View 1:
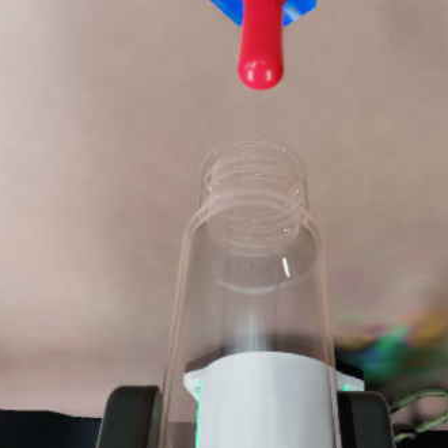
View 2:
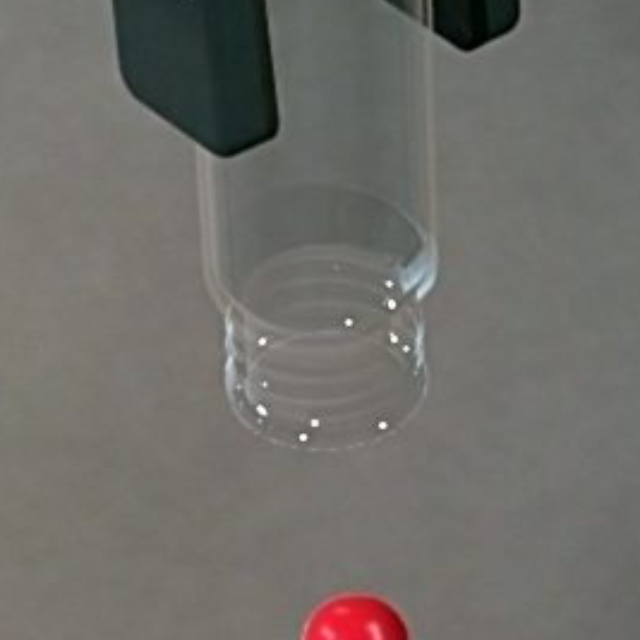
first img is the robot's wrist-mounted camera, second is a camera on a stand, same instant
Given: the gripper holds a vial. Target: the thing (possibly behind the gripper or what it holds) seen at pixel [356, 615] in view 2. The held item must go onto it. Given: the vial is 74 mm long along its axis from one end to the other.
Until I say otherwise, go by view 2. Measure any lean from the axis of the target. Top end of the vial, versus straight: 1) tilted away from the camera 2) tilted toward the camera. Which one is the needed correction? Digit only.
2
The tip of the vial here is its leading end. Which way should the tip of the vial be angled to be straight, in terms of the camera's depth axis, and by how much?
Away from the camera, 6°
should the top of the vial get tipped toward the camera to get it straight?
yes
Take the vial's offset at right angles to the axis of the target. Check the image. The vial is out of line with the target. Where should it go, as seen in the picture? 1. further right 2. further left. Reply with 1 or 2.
1
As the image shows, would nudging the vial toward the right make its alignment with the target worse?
No
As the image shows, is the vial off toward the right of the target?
No
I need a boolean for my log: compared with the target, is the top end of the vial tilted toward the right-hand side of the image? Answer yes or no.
no
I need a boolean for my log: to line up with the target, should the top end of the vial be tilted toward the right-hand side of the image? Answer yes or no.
yes
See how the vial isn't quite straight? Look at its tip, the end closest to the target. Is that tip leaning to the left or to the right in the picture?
Right
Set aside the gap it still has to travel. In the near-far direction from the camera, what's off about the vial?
It's too far from the camera.
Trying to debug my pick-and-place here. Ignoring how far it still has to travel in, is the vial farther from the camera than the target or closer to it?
Farther
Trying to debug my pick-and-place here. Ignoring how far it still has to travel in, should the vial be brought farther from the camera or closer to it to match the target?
Closer
